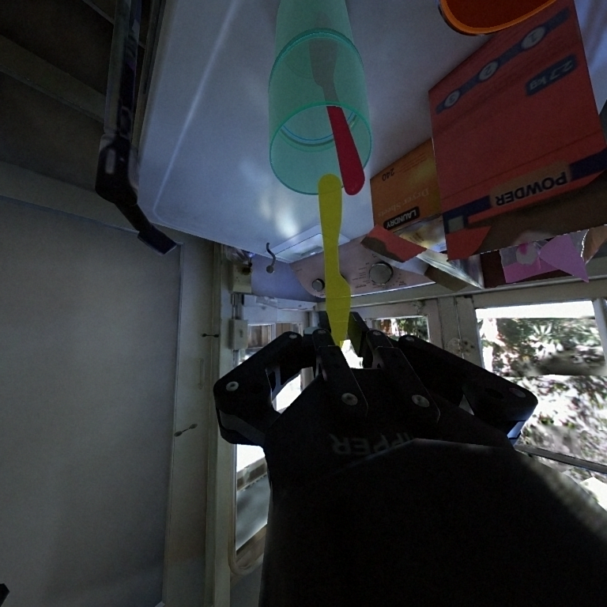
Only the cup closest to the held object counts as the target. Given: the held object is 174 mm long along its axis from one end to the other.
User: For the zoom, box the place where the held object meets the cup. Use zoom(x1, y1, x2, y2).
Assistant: zoom(240, 70, 490, 320)
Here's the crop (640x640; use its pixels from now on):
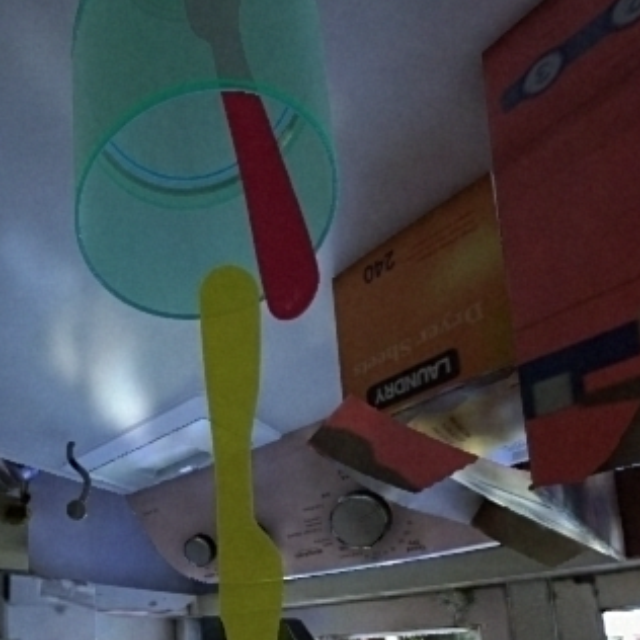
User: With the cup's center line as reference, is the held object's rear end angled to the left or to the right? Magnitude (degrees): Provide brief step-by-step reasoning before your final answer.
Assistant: Leading end at x=227, y=266
50 mm back along its center line: x=233, y=401
If it were straight, that would be at x=235, y=395
The difference has a component of 2.6 px to the left
At about 2.89 px/mm, that's 2.6 / 2.89 = 0.9 mm
Its rear end leans asin(0.9 / 50) = 1° that way, so its leading end points to the right
So: left, 1°
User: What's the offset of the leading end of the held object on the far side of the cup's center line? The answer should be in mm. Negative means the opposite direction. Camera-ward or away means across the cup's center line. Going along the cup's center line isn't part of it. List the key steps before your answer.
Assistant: Leading end at x=227, y=266, cup at x=204, y=231
Gap along the axis ≈ 0.3 mm
Pushed straight in, it lands at x=227, y=265
Its miss has a component of 37.4 px further from the camera
Scale that way ≈ 2.37 px/mm
Offset = 37.4 / 2.37 = 15.8 mm
So: 15.8
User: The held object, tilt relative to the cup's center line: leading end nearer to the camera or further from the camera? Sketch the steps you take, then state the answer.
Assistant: If it were straight, the held object would be seen about 49° from end-on
It's seen about 54° from end-on
Its rear end leans 54 - 49 = 5° further from the camera, so its leading end points nearer to the camera
So: nearer
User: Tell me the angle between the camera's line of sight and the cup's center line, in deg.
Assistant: 46°
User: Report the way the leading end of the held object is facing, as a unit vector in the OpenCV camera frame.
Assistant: [-0.03, -1.00, 0.06]
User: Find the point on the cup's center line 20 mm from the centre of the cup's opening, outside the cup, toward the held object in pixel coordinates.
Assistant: x=207, y=285
